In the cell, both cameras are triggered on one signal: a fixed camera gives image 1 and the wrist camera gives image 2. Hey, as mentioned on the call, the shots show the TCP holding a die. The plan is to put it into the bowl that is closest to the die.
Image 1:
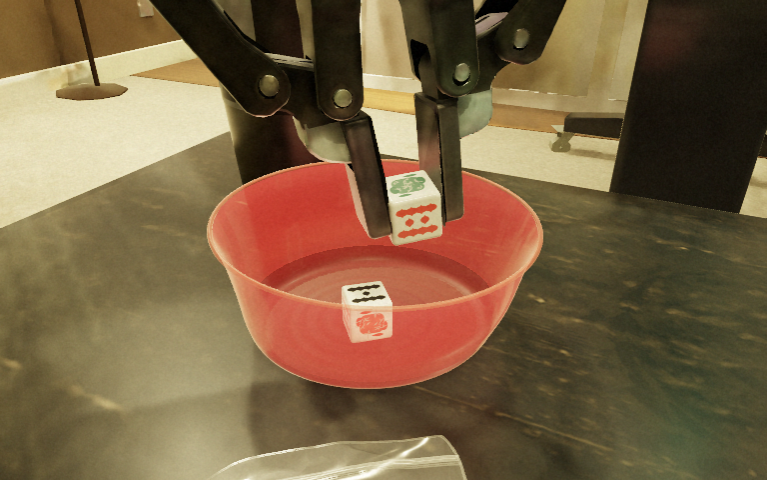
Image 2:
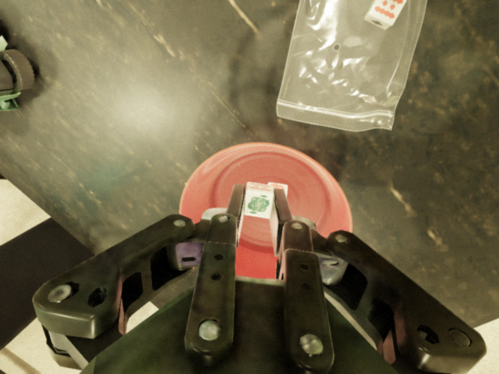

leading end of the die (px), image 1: (411, 228)
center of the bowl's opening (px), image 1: (376, 214)
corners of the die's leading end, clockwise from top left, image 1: (380, 220), (426, 210), (443, 237), (393, 248)
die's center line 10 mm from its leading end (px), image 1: (409, 202)
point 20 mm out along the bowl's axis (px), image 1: (377, 163)
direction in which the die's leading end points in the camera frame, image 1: [0.09, 0.80, 0.59]
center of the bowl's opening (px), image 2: (260, 229)
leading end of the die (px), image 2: (258, 195)
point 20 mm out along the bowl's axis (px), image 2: (256, 245)
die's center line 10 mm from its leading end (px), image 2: (258, 200)
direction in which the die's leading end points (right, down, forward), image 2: [0.02, -0.28, 0.96]
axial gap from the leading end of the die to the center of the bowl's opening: 8 mm
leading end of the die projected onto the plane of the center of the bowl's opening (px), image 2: (260, 190)
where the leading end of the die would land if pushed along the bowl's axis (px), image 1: (410, 250)
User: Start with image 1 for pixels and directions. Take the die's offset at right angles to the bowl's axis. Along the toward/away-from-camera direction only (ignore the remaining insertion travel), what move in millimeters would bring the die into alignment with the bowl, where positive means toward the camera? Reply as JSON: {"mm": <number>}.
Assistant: {"mm": -26}
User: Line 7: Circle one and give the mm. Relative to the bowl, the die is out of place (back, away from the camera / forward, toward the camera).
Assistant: Forward, toward the camera, 26 mm
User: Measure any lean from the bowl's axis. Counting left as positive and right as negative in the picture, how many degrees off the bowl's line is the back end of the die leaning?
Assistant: 6°
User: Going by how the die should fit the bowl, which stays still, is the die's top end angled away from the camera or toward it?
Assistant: The top end is angled 9 degrees toward the camera.
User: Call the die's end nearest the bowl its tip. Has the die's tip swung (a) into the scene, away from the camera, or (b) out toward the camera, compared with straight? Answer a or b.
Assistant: a
